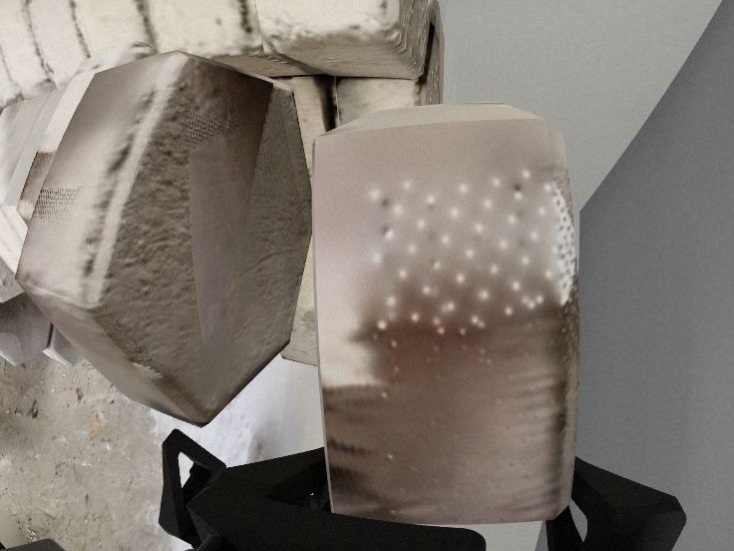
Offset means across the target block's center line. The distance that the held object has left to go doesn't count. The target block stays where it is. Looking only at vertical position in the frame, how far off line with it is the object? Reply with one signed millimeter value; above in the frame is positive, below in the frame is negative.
-32 mm

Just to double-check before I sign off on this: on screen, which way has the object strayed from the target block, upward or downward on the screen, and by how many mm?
Downward, 32 mm

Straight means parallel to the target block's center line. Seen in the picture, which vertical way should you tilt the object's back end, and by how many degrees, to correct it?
Down, 10°

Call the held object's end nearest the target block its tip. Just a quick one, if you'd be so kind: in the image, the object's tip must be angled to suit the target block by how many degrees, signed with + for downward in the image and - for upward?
-10°
